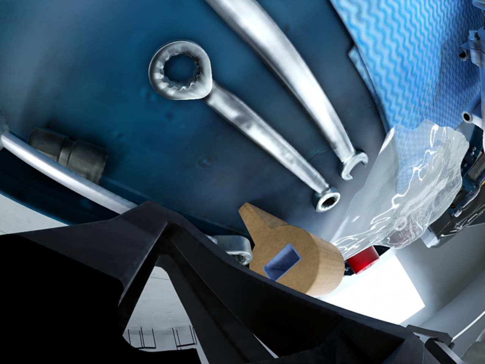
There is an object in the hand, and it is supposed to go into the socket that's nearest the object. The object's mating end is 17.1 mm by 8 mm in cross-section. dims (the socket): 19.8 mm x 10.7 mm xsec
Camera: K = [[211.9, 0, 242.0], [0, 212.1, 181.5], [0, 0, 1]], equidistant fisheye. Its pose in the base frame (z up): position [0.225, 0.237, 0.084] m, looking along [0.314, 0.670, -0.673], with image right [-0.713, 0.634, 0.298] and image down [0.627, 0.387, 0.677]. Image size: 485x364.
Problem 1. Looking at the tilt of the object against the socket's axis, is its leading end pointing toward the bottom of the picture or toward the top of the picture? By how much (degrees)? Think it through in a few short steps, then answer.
Leading end at (245, 257)
50 mm back along its center line: (138, 217)
If it were straight, that would be at (141, 230)
The difference has a component of 11.2 px toward the top of the picture
At about 3.12 px/mm, that's 11.2 / 3.12 = 3.6 mm
Its back end leans asin(3.6 / 50) = 4° that way, so its leading end points toward the bottom of the picture
=> down, 4 degrees

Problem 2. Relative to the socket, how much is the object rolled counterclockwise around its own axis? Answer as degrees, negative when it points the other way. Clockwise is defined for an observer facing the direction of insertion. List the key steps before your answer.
Across its leading end, its midline runs from (244, 249) to (247, 265)
Matched to the socket, that would run from (242, 250) to (248, 263)
So it's rolled about 14° clockwise
=> -14

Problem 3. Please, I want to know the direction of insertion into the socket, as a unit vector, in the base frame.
[0.00, 1.00, 0.00]

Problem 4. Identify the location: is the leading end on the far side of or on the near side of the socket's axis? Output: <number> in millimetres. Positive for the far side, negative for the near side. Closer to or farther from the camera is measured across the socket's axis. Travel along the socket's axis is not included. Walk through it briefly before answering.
Leading end at (245, 257), socket at (281, 263)
Gap along the axis ≈ 24.1 mm
Pushed straight in, it lands at (273, 262)
Its miss has a component of 7.4 px to the far side
Scale that way ≈ 1.61 px/mm
Offset = 7.4 / 1.61 = 4.6 mm
=> 4.6

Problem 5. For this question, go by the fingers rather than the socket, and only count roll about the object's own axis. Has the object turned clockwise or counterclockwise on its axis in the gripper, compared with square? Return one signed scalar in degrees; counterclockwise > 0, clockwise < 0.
-23

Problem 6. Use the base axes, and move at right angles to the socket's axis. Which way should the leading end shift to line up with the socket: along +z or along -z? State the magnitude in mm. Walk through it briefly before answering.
Move toward the bottom of the picture ≈ -0.1 mm, along [0.62, 0.00, 0.79]
Move to the far side ≈ -4.6 mm, along [0.79, 0.00, -0.62]
z: -0.1 × 0.79 + -4.6 × -0.62 = 2.8 mm
=> +z, 2.8 mm

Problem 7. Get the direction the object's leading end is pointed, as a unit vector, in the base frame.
[-0.07, 0.99, 0.14]

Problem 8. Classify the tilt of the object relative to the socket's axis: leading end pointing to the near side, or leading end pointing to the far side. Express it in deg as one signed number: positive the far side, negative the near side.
-8

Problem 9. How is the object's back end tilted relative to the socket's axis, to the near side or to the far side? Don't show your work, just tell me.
far side
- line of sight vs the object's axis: 48 degrees
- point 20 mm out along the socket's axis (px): (259, 259)
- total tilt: 9 degrees
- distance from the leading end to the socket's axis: 4.6 mm
